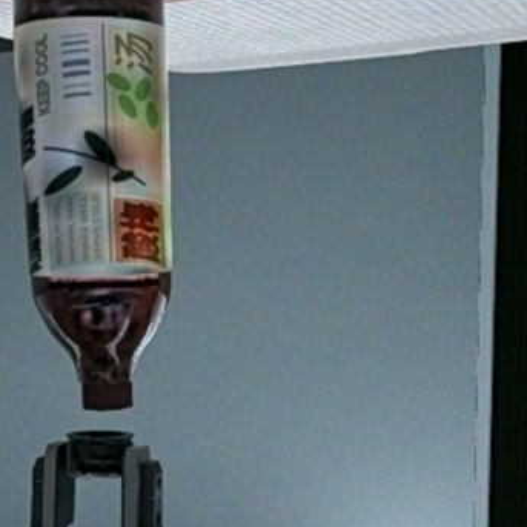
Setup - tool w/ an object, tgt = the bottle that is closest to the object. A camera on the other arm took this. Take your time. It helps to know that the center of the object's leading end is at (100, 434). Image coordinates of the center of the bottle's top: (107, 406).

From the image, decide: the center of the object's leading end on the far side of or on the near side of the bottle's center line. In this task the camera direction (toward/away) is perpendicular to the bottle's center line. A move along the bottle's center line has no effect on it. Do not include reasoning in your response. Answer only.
near side
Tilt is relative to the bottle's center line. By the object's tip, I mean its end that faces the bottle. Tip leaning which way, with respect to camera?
Away from the camera.
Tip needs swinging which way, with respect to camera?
Toward the camera.
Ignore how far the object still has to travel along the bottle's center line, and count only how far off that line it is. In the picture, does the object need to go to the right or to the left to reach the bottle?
It needs to go to the right.
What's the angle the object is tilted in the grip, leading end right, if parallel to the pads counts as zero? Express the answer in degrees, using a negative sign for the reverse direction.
-1
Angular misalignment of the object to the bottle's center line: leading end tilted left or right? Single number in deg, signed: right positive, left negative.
3
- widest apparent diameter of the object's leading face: 68 px
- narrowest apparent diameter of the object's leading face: 8 px
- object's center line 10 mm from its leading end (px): (100, 456)
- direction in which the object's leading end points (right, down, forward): [0.02, -1.00, -0.07]
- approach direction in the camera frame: [-0.02, -0.98, -0.18]
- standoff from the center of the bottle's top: 0.0094 m
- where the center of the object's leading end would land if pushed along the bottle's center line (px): (99, 413)
